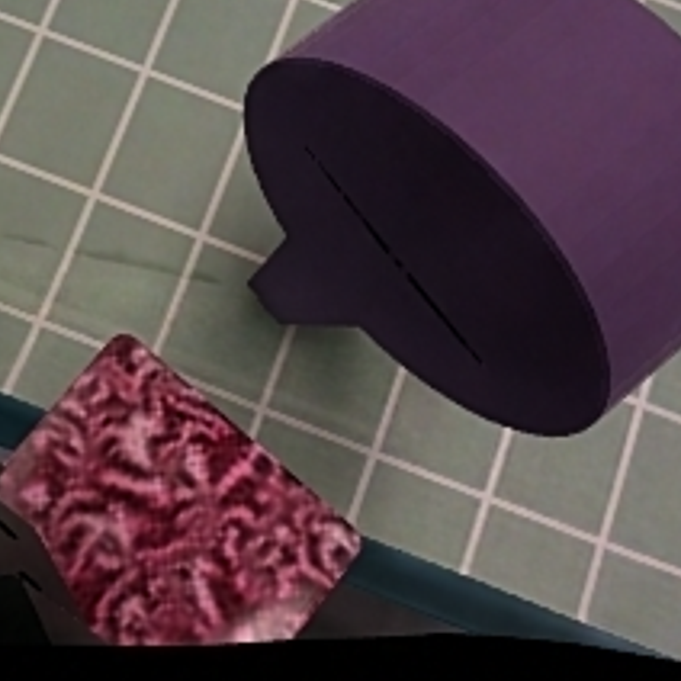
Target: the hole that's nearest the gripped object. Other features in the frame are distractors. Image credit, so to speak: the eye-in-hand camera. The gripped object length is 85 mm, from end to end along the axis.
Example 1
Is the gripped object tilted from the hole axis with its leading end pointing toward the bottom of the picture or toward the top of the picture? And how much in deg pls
11° up
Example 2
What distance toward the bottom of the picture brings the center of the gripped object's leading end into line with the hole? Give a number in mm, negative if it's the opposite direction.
-7.8
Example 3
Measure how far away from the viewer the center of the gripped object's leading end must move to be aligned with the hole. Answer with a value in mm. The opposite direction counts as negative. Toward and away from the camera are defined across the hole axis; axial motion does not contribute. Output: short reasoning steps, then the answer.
Leading end at [243, 430], hole at [391, 255]
Gap along the axis ≈ 47.3 mm
Pushed straight in, it lands at [444, 267]
Its miss has a component of 30.8 px toward the viewer
Scale that way ≈ 2.28 px/mm
Offset = 30.8 / 2.28 = 13.5 mm
So: +13.5
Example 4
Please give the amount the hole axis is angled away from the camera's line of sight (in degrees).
67
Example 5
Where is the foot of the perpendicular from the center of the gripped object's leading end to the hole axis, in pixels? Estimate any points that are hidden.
[208, 403]
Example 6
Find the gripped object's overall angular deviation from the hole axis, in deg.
11
